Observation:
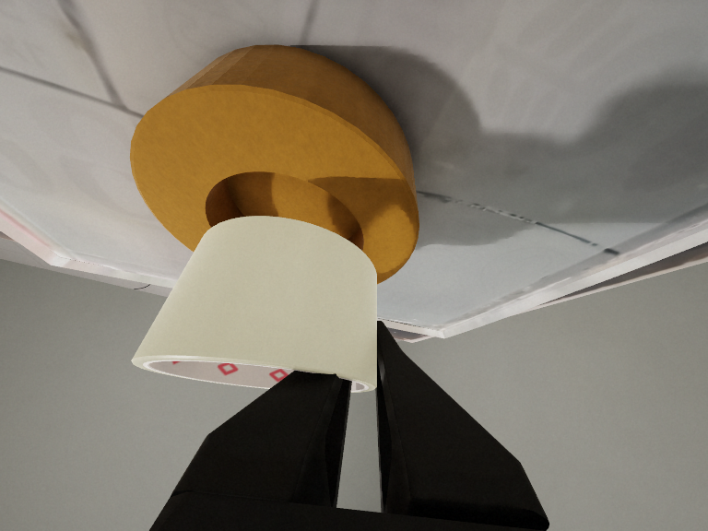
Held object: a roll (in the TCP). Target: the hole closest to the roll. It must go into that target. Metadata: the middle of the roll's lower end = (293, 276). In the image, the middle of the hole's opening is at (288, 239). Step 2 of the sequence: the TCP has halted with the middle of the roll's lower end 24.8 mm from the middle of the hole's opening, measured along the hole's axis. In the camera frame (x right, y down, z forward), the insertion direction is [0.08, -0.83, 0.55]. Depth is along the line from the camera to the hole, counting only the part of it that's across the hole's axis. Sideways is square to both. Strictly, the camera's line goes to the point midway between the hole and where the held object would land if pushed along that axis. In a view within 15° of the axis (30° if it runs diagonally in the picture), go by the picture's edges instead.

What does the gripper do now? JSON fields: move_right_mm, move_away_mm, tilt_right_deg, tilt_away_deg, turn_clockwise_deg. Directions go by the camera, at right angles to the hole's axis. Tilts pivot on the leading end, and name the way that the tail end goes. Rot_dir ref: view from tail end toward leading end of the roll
{"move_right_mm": -7.8, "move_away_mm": 3.8, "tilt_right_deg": -1, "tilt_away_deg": 0, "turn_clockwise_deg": 0}
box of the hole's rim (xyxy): [205, 171, 363, 277]
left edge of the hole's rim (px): (206, 215)
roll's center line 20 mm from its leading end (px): (284, 313)
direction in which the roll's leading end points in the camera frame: [0.06, -0.83, 0.55]
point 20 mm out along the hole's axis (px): (279, 268)
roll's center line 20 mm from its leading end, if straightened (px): (284, 313)
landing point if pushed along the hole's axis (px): (303, 239)
